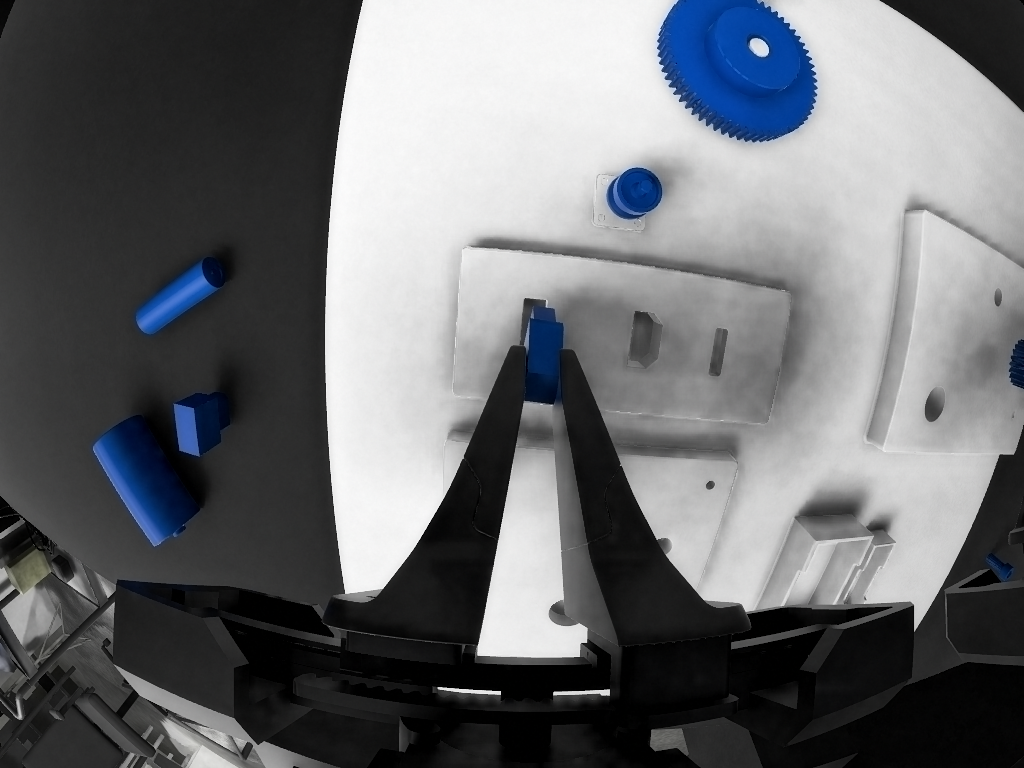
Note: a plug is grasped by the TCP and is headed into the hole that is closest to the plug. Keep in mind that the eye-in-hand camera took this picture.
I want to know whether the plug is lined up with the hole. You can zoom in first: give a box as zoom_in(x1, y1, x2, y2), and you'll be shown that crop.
zoom_in(460, 270, 610, 420)
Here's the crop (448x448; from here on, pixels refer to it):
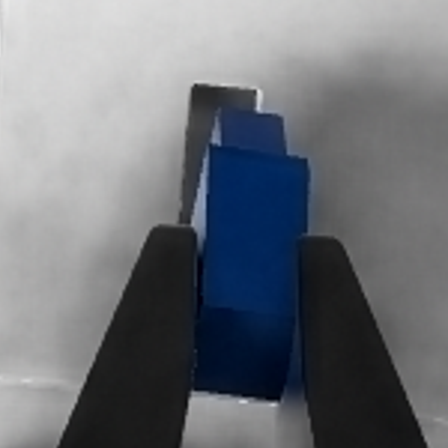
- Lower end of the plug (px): (233, 187)
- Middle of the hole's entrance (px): (217, 176)
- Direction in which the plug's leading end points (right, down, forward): [0.02, -0.64, 0.77]
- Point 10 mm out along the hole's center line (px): (218, 190)
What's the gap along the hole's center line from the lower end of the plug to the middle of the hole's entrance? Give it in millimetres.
Hard to tell from nearly end-on: about 0 to 12 mm. A side view would help.
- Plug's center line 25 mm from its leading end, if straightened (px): (239, 231)
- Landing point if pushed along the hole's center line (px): (232, 176)
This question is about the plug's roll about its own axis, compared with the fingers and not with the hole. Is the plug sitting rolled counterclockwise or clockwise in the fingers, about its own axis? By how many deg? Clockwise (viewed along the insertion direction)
Clockwise, 6°
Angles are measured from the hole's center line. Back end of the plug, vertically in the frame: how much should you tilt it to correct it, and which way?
25°, up
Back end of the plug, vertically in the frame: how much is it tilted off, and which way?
25°, down
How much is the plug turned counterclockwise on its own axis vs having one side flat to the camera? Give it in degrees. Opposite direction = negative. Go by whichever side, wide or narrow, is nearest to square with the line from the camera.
-13
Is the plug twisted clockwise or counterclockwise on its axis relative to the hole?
Clockwise
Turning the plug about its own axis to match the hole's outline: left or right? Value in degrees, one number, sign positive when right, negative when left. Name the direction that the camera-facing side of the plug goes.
-4
